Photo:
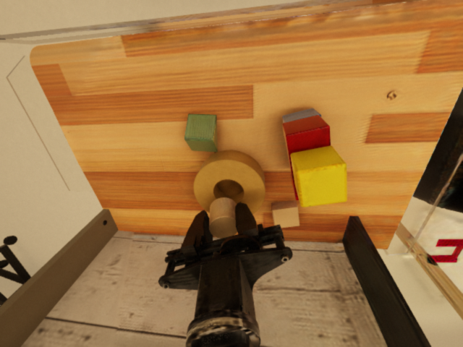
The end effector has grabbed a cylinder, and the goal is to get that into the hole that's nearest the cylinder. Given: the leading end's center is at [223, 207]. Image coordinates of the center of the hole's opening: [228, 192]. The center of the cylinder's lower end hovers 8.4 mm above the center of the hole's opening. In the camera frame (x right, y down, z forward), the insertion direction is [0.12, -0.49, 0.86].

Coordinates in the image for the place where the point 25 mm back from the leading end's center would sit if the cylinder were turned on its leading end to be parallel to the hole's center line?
[219, 224]
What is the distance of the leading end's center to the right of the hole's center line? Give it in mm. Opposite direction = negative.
-1
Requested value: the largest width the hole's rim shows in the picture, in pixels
31 px
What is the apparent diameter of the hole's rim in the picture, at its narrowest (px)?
25 px
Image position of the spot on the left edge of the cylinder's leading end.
[210, 206]
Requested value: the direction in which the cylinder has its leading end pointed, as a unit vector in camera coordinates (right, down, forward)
[-0.06, -0.52, 0.85]
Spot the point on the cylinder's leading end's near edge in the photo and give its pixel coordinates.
[226, 197]
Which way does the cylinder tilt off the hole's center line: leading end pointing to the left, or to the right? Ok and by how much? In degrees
left, 10°
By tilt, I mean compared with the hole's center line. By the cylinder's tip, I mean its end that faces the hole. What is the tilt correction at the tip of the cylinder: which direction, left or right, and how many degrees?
Right, 10°
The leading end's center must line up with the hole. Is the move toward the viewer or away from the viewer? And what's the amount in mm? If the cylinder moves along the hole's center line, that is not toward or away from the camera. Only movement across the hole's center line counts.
toward, 15 mm
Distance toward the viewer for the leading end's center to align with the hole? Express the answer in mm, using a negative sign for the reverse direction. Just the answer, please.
15
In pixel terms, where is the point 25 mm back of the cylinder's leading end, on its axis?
[224, 225]
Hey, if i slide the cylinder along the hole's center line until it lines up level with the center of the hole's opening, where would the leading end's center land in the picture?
[224, 203]
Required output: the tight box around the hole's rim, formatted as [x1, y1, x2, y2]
[213, 179, 244, 205]
